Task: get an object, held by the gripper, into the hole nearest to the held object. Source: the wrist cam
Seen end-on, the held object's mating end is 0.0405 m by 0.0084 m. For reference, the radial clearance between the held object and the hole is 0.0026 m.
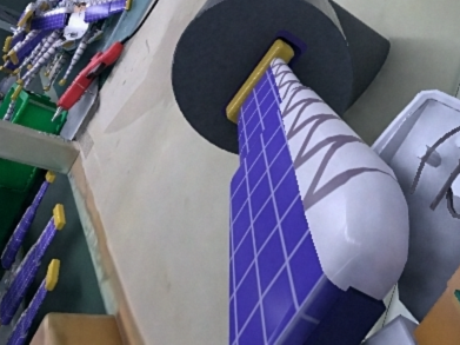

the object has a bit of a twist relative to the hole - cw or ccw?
cw
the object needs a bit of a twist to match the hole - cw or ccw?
ccw
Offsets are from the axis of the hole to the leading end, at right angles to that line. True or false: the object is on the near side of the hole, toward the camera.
True
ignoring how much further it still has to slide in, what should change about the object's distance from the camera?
make it farther
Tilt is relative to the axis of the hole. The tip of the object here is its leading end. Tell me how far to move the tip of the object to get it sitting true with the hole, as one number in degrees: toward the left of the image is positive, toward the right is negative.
-10°
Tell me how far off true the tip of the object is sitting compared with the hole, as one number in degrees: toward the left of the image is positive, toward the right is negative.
10°
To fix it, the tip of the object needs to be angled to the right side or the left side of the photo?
It needs to be angled to the right side.
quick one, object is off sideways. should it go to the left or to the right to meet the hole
to the right
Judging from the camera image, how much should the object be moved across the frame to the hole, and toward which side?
2.4 mm toward the right
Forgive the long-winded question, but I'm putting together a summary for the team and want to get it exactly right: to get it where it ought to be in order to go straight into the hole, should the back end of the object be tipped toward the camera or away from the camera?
Away
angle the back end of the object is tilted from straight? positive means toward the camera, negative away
+6°
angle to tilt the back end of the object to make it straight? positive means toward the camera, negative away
-6°
